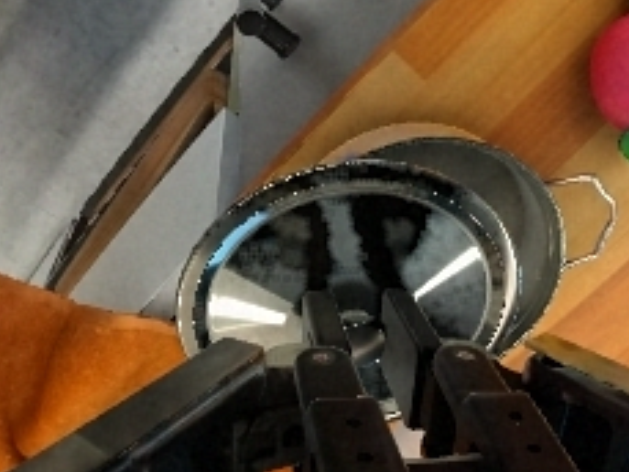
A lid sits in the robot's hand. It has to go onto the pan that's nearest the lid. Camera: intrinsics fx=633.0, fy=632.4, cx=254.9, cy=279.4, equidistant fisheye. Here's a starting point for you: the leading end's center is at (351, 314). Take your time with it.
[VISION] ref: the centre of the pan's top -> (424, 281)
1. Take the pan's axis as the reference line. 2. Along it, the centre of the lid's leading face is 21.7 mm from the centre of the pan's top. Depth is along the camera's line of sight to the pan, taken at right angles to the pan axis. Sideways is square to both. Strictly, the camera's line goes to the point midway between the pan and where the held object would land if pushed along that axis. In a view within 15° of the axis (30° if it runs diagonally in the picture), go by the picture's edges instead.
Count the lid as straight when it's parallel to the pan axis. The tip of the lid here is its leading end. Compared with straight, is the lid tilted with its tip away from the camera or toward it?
It's tilted with its tip toward the camera.
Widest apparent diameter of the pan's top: 304 px
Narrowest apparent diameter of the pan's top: 246 px
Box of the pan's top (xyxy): [269, 136, 566, 392]
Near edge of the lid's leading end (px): (295, 168)
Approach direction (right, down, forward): [-0.01, -0.57, 0.82]
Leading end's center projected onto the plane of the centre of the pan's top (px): (342, 271)
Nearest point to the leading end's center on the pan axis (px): (441, 324)
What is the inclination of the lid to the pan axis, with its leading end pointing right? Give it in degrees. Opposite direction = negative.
1
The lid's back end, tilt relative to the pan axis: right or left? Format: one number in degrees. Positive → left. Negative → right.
1
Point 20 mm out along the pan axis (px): (439, 320)
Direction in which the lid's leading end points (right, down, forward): [-0.01, -0.61, 0.79]
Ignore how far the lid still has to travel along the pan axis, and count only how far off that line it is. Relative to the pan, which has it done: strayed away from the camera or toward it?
toward
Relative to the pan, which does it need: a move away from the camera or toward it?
away
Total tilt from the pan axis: 3°
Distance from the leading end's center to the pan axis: 28 mm
